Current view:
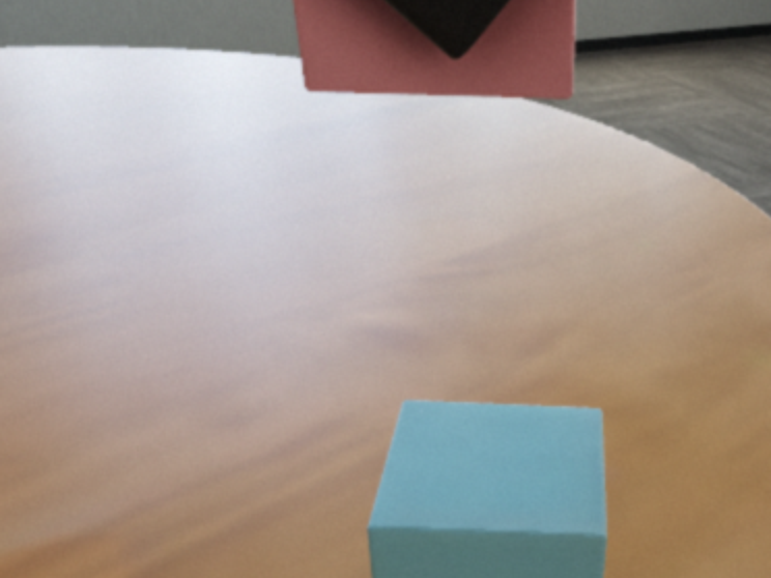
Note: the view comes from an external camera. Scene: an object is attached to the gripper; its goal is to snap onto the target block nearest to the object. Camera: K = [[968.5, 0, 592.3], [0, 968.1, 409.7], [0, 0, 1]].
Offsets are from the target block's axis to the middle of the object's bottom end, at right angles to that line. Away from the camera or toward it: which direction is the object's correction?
Toward the camera.
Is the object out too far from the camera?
Yes
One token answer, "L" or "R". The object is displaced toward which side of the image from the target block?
L
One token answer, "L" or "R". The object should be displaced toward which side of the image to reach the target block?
R
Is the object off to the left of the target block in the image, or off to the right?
It's off to the left.
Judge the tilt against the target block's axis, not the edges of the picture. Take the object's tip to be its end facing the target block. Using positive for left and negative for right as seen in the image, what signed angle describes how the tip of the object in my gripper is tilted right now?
-2°
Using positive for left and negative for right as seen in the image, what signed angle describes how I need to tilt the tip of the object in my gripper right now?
2°
